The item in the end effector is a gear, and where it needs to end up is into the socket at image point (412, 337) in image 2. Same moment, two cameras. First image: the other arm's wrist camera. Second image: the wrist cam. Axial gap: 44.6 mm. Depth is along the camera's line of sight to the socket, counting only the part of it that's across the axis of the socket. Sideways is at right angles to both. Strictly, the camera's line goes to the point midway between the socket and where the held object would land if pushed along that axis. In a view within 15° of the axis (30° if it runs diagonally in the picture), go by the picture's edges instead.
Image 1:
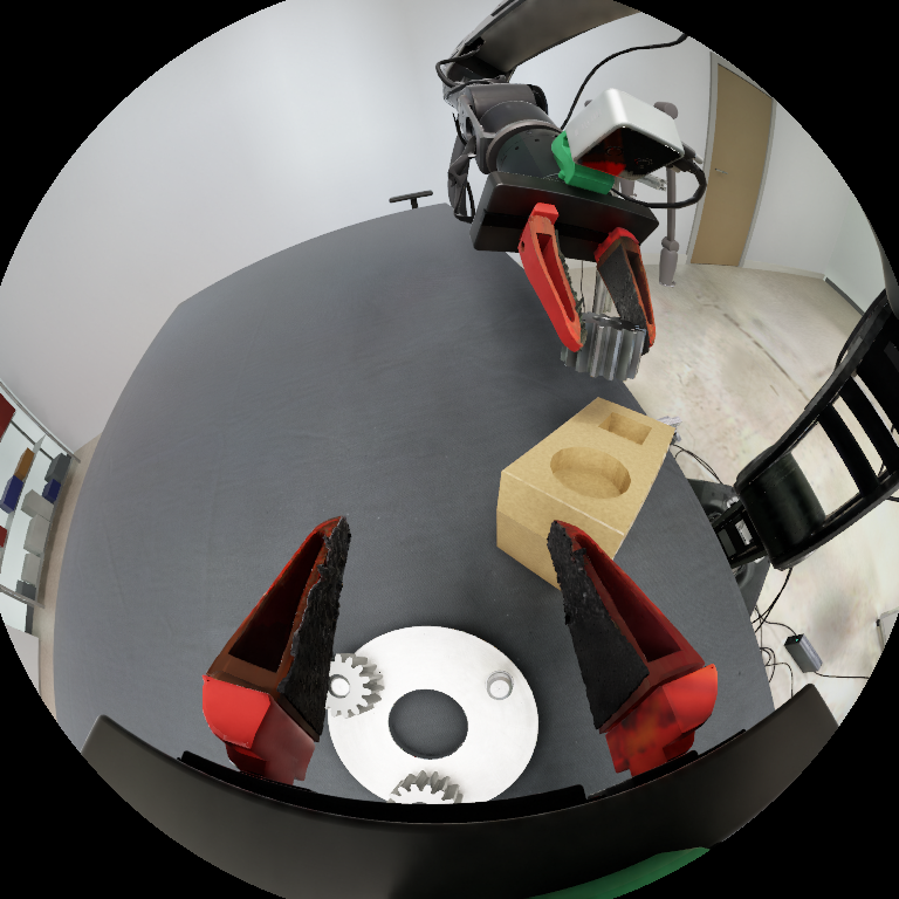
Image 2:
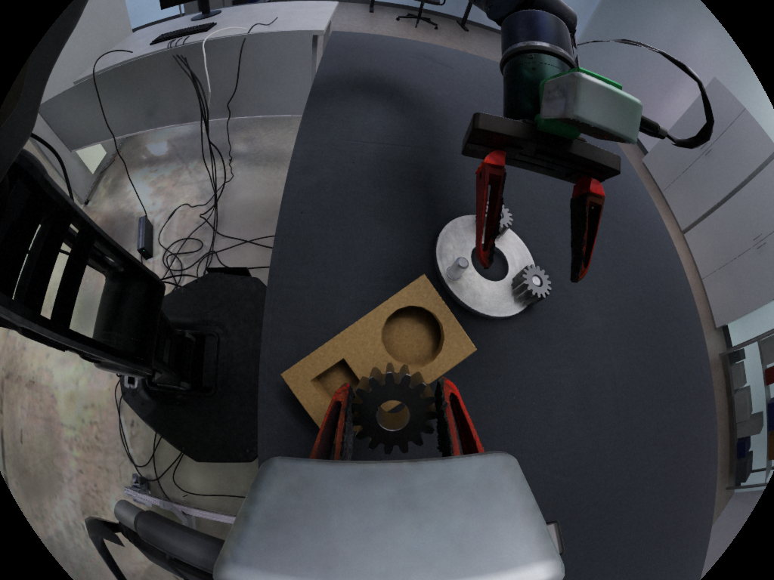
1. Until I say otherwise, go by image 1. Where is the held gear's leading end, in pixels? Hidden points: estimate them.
(599, 365)
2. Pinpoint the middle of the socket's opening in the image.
(591, 470)
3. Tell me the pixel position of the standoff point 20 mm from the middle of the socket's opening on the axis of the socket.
(600, 436)
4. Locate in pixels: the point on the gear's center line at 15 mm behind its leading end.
(603, 338)
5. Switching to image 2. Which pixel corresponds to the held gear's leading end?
(393, 400)
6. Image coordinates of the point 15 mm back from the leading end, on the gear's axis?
(393, 408)
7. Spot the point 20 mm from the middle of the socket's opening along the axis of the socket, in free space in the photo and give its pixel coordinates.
(414, 340)
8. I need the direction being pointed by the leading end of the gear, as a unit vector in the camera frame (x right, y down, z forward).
[0.02, 0.07, 1.00]
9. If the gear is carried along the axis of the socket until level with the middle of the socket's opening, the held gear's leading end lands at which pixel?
(393, 380)
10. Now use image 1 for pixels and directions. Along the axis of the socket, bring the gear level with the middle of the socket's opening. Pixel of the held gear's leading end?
(583, 437)
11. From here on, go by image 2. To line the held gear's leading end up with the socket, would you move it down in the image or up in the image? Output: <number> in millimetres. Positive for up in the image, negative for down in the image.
+30.1
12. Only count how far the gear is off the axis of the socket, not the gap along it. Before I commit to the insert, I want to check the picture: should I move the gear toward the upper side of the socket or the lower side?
Move it toward the upper side in the picture.
